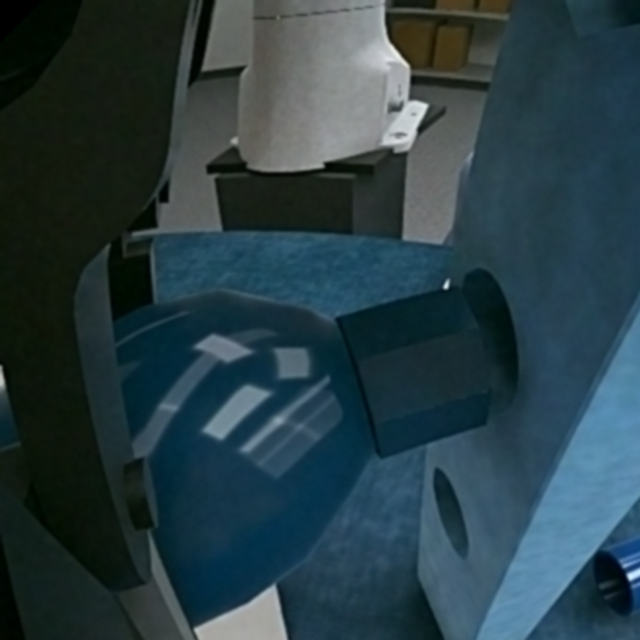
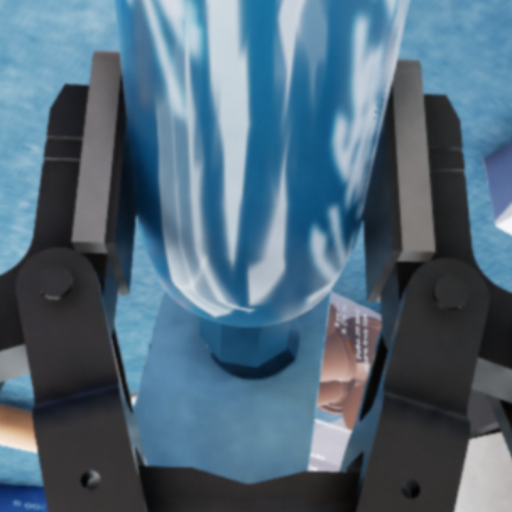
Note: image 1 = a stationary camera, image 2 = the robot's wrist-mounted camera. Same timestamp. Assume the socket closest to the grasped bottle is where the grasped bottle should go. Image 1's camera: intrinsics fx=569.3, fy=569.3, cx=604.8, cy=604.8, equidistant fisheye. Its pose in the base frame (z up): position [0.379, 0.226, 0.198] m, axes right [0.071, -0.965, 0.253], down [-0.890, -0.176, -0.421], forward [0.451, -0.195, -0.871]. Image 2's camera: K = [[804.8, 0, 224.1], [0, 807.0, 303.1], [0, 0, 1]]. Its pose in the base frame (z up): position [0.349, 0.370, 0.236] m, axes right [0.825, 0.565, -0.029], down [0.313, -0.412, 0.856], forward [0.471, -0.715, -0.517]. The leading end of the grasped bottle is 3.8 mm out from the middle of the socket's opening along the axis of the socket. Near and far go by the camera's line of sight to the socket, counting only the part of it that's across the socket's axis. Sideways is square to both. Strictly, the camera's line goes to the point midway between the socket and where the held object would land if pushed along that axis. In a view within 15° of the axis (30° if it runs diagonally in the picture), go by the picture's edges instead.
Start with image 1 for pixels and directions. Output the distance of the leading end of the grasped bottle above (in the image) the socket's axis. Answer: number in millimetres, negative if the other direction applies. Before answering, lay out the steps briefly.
Leading end at [465, 354], socket at [484, 342]
Gap along the axis ≈ 3.8 mm
Pushed straight in, it lands at [490, 349]
Its miss has a component of 7.8 px down in the image
Scale that way ≈ 6.68 px/mm
Offset = 7.8 / 6.68 = 1.2 mm
Final answer: -1.2
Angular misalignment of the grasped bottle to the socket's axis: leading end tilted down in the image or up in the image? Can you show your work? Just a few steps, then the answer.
Leading end at [465, 354]
30 mm back along its center line: [260, 425]
If it were straight, that would be at [255, 413]
The difference has a component of 12.9 px down in the image
At about 7.41 px/mm, that's 12.9 / 7.41 = 1.7 mm
Its tail end leans asin(1.7 / 30) = 3° that way, so its leading end points up in the image
Final answer: up
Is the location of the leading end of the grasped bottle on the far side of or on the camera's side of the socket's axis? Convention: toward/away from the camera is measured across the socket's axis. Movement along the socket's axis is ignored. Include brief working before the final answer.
Image 1: leading end at [465, 354], socket at [484, 342]
Image 2: leading end at [245, 328], socket at [253, 335]
Let g be the gap along the axis, d the offset away from image 1's camera, and s the offset downward in image 1
s ≈ 1.2 mm
In image 1 it looks 3.0 mm out along the axis: 0.94 g + 0.35 d = 3.0
In image 2 it looks -2.0 mm across the axis (right is positive): 0.7 d - 0.71 s = -2.0
Solving: g = 3.8 mm, d = -1.6 mm
Final answer: camera's side
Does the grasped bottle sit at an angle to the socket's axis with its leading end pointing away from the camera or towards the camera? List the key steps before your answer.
If it were straight, the grasped bottle would be seen about 72° from end-on
It's seen about 75° from end-on
Its tail end leans 75 - 72 = 3° away from the camera, so its leading end points towards the camera
Final answer: towards
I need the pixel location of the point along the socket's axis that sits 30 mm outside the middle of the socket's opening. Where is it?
[280, 395]
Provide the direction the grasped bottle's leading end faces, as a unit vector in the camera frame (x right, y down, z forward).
[0.86, -0.38, 0.34]
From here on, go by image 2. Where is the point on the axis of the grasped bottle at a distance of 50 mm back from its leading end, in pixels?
[254, 173]
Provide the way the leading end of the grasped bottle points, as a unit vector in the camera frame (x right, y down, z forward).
[-0.01, 0.59, 0.81]
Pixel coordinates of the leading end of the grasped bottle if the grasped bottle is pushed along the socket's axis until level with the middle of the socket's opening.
[245, 336]
